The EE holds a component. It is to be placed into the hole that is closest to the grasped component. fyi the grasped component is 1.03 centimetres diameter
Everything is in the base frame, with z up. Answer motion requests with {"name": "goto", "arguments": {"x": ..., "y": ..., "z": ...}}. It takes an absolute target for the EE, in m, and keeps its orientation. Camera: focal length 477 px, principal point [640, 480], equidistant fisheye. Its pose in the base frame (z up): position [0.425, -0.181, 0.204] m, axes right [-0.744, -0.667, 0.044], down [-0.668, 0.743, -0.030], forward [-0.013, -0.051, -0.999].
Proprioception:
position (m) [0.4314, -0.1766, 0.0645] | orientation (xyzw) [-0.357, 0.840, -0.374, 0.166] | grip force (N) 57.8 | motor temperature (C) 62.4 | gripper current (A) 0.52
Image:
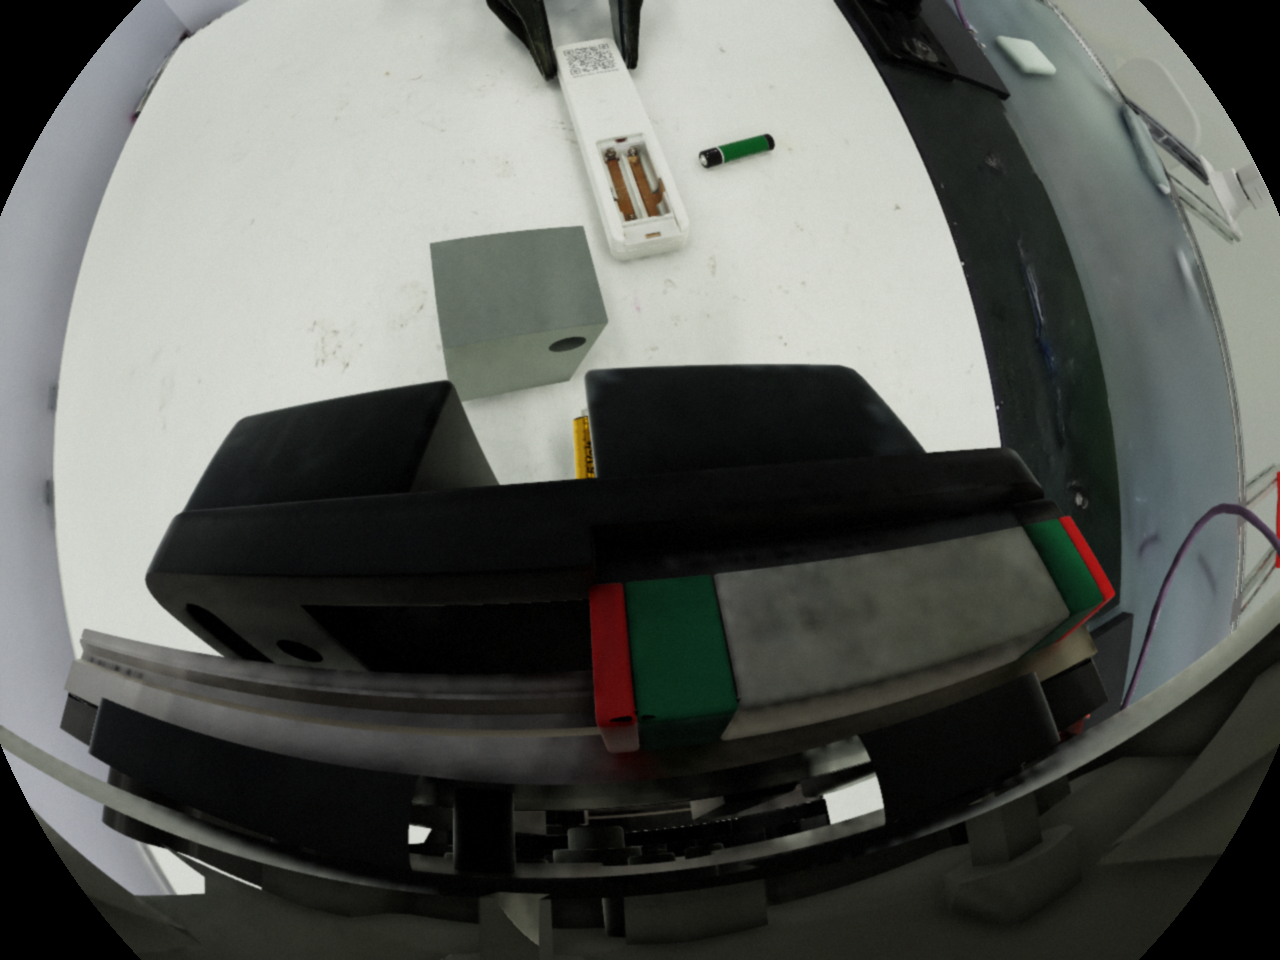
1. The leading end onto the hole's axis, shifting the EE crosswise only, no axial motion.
{"name": "goto", "arguments": {"x": 0.4317, "y": -0.1761, "z": 0.0669}}
